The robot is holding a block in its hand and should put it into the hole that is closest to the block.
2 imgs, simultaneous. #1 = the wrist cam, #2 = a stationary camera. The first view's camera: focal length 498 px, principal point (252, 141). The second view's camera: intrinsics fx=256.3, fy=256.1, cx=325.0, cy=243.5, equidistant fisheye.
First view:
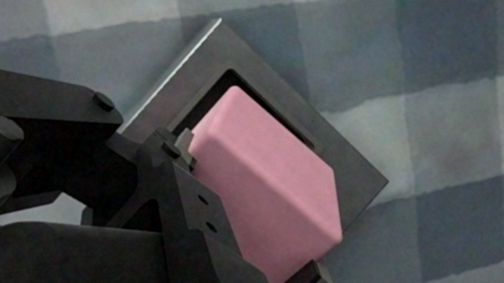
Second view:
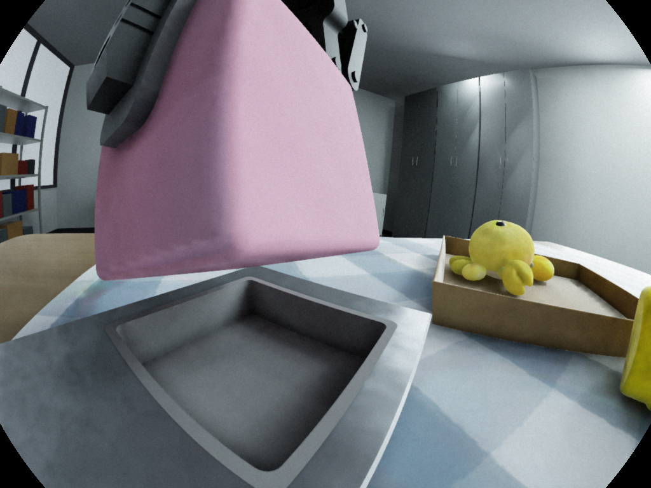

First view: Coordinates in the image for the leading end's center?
(242, 172)

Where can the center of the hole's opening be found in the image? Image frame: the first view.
(233, 155)

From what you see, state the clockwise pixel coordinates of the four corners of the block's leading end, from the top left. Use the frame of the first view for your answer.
(234, 82), (335, 170), (248, 251), (153, 174)

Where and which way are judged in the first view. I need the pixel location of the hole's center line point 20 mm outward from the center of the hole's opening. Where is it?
(244, 167)

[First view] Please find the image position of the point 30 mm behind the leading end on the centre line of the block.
(231, 210)

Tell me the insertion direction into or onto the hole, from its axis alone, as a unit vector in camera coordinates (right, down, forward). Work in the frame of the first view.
[-0.23, -0.21, 0.95]

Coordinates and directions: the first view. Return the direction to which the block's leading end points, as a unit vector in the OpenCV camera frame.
[0.10, -0.35, 0.93]

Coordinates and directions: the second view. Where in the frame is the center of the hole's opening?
(252, 334)

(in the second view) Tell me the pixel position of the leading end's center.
(238, 266)

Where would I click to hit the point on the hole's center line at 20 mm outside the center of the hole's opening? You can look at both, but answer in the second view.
(251, 251)

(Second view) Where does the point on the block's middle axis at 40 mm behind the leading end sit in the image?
(231, 103)

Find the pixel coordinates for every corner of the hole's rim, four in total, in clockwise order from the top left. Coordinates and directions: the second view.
(113, 326), (249, 279), (388, 324), (270, 477)

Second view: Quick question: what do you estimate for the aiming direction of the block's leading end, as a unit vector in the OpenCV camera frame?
[0.13, 0.99, -0.07]

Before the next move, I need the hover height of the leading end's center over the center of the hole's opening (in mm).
16.6 mm

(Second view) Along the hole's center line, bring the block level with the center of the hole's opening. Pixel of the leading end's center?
(240, 333)

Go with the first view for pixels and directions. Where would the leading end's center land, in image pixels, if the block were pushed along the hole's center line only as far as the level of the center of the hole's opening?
(233, 161)

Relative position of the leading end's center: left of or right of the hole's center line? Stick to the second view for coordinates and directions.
left

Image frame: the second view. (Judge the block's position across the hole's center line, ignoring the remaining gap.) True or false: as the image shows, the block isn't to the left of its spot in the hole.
False

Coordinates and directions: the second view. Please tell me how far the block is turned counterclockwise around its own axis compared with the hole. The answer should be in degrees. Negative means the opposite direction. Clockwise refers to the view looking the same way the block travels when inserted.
2.6

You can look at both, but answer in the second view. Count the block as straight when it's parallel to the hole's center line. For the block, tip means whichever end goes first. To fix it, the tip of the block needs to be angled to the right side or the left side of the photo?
It needs to be angled to the left side.

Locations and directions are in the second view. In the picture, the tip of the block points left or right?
right

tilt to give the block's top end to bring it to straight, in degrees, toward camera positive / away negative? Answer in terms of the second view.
+19.5°

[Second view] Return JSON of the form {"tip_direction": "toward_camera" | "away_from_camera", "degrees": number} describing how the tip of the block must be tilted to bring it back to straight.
{"tip_direction": "away_from_camera", "degrees": 19.5}

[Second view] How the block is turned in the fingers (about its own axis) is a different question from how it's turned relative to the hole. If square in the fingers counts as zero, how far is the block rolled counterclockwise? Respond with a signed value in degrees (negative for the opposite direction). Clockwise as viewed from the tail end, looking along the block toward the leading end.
1.1

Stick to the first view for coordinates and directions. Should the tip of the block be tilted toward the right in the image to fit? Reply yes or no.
no

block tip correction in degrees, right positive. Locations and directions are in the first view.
-19.0

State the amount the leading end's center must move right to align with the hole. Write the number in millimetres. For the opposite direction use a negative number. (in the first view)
0.1
